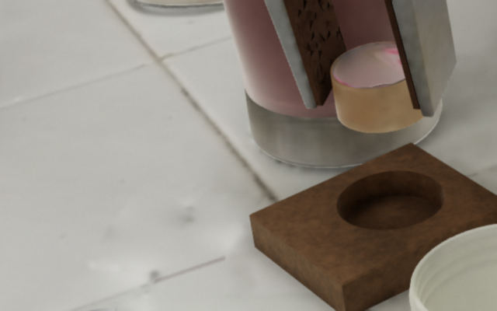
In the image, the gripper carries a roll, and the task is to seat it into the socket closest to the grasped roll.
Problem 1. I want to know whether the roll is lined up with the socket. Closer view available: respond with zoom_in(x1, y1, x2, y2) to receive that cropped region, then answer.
zoom_in(217, 0, 497, 280)
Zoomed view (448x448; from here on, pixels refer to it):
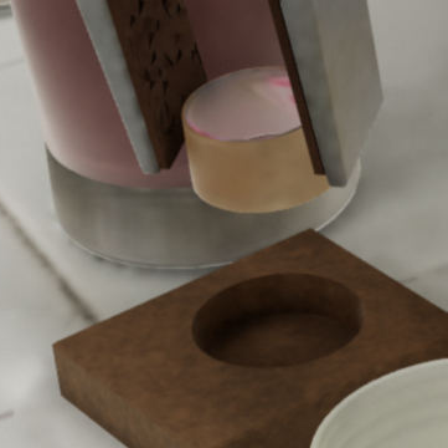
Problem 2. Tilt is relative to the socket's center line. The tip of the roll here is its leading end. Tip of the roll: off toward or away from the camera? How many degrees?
Away, 3°
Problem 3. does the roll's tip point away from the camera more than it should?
yes
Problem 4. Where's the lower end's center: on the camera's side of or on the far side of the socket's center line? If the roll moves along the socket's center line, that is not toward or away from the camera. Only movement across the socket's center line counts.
far side
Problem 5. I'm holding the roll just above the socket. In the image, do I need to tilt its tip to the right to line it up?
No
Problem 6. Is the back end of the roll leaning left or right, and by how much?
Left, 2°
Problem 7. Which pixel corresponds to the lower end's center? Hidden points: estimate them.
(269, 170)
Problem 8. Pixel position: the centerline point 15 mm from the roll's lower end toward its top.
(258, 108)
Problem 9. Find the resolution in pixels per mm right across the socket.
4.8
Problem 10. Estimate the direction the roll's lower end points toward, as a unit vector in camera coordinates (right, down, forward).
[0.18, 0.83, 0.53]
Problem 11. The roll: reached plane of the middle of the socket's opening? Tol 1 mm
no
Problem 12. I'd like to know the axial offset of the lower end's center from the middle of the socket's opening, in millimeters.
33.4 mm
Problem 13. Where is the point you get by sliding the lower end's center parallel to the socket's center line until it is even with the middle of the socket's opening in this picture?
(287, 308)
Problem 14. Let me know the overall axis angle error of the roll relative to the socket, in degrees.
4°
